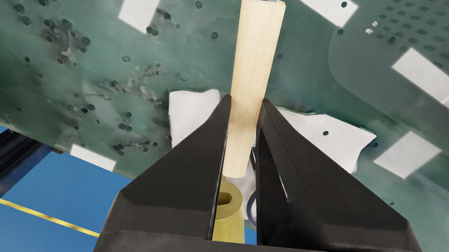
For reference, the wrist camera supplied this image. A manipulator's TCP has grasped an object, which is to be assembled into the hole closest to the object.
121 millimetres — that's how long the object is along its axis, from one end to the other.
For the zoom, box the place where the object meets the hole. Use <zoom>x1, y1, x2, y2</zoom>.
<zoom>150, 90, 290, 230</zoom>
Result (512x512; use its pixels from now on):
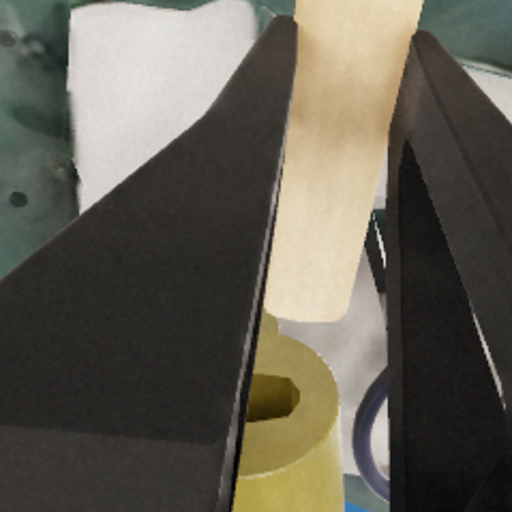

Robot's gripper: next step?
Swing the object's back end 8° to the left and 13° further from the camera, pivoting on its leading end. Shift the object 11.9 mm to the left and 3.1 mm further from the camera. Then push it straight in.
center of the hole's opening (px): (246, 397)
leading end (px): (303, 309)
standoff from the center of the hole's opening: 24.1 mm
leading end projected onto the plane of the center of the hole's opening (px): (309, 403)
